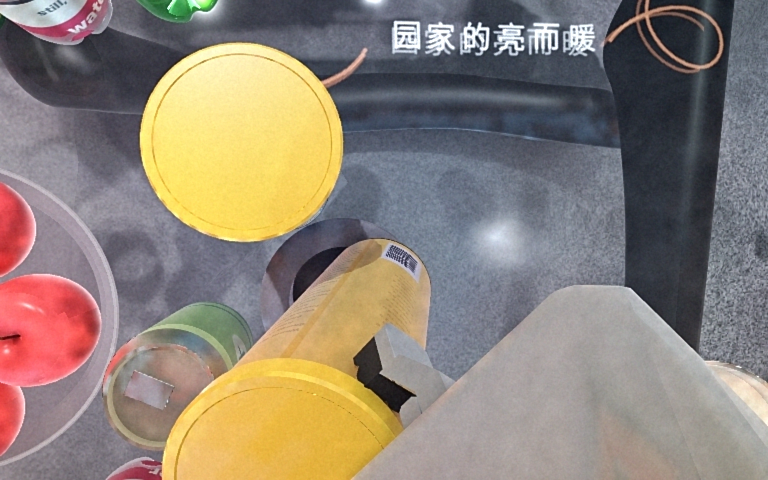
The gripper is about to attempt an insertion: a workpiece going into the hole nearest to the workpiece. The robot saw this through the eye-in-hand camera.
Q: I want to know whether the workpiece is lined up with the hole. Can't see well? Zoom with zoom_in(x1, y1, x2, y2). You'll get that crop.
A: zoom_in(220, 40, 660, 480)
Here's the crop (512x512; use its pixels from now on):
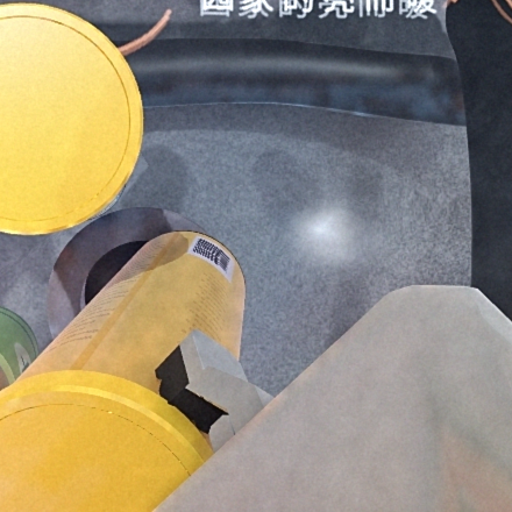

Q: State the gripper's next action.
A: Tilt the workpiece's back end 14 degrees to the right and 9 degrees toward the top of the picture, pivoting on its leading end. Shift the workpiece 23 mm to the left and 9 mm toward the bottom of the picture. Then guide it straight in.
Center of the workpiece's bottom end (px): (185, 289)
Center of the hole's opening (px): (143, 302)
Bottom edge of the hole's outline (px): (143, 364)
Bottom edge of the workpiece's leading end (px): (186, 346)
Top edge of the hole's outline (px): (143, 240)
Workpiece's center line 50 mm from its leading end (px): (171, 318)
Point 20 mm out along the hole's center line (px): (145, 308)
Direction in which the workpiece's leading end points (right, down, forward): [0.12, -0.19, 0.98]
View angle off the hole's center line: 9 degrees
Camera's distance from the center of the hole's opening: 34.6 cm

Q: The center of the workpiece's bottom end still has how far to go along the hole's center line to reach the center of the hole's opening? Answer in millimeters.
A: Unclear from nearly end-on: probably 0 to 26 mm. A look from the side would settle it.
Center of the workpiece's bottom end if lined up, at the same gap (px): (144, 306)
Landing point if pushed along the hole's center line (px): (182, 286)
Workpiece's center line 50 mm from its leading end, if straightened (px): (196, 302)
